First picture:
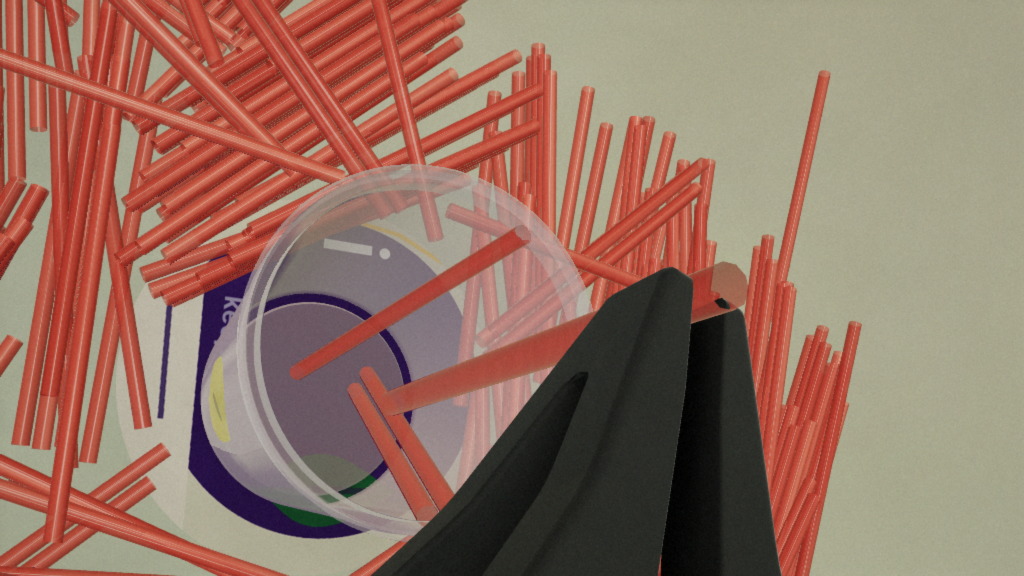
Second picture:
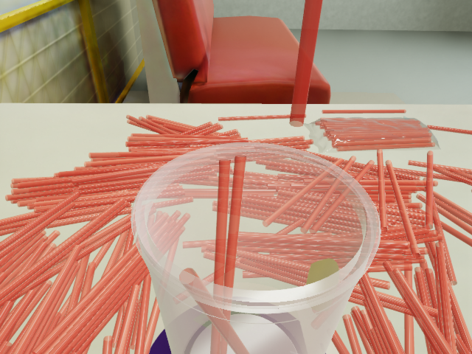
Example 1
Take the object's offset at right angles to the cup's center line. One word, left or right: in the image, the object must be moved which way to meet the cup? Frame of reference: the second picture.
left
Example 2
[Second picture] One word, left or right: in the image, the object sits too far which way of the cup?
right
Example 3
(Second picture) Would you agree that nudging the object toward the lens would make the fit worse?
No
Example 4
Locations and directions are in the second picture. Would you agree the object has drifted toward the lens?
No
